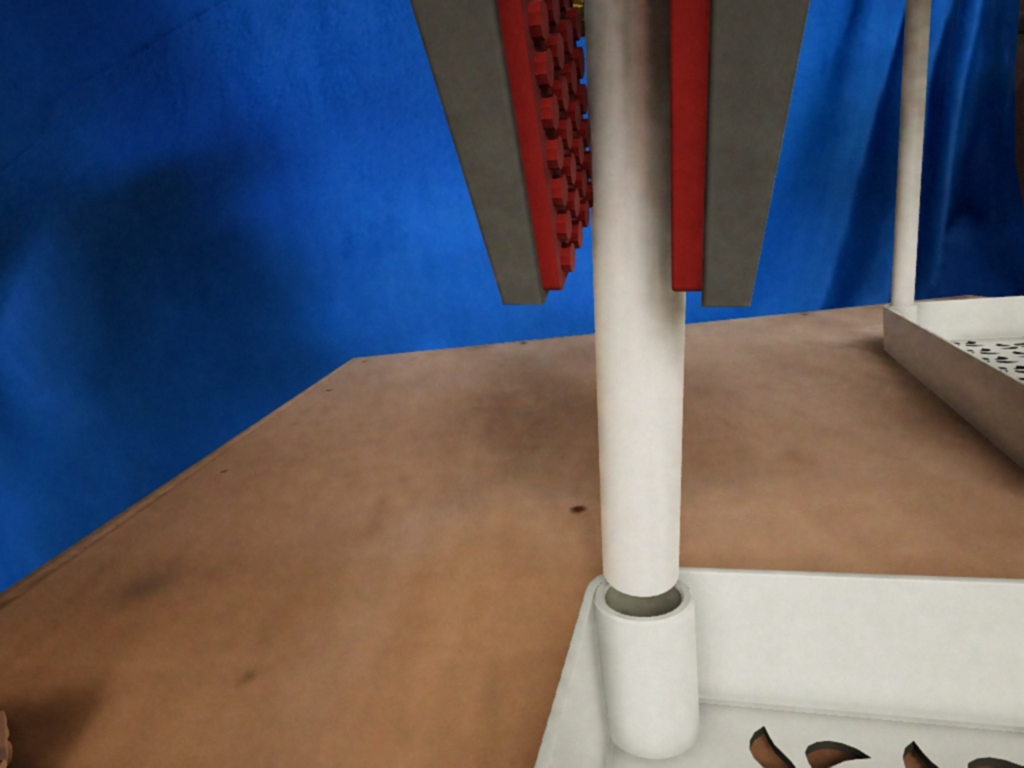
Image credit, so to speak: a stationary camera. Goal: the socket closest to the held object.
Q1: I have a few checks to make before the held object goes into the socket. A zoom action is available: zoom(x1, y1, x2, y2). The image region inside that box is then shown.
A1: zoom(430, 330, 750, 650)
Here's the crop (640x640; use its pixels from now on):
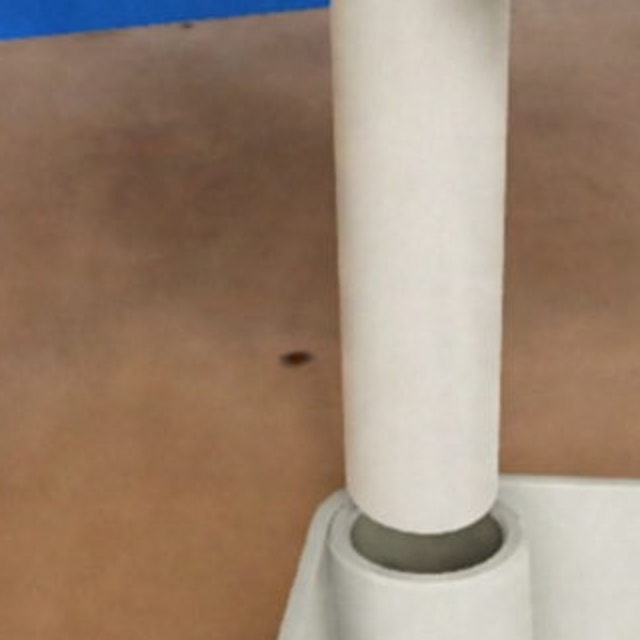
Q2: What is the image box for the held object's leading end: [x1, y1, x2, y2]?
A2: [346, 437, 497, 536]
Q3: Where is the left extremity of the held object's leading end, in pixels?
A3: x=345, y=482
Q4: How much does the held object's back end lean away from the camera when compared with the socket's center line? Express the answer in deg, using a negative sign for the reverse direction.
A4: -11
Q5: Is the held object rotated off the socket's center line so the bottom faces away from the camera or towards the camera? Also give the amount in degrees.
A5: 11° away
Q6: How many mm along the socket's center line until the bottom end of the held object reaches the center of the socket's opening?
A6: 3.8 mm
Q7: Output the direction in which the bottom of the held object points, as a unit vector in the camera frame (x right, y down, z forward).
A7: [0.08, 0.91, 0.40]
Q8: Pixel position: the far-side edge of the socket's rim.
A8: x=422, y=490
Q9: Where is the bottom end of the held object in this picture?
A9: x=420, y=484
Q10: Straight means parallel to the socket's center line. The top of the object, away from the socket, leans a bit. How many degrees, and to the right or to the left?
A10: 3° to the right
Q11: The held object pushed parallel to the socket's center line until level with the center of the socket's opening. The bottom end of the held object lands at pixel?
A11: x=423, y=526
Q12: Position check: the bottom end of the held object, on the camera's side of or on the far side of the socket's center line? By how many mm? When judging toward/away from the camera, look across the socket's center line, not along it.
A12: 0.5 mm to the far side
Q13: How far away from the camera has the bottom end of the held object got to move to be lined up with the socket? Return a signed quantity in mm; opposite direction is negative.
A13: -0.5
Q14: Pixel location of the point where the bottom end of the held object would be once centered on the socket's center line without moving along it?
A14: x=422, y=487
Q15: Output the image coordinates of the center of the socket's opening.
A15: x=425, y=529
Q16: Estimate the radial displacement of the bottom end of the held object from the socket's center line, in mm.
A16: 0.5
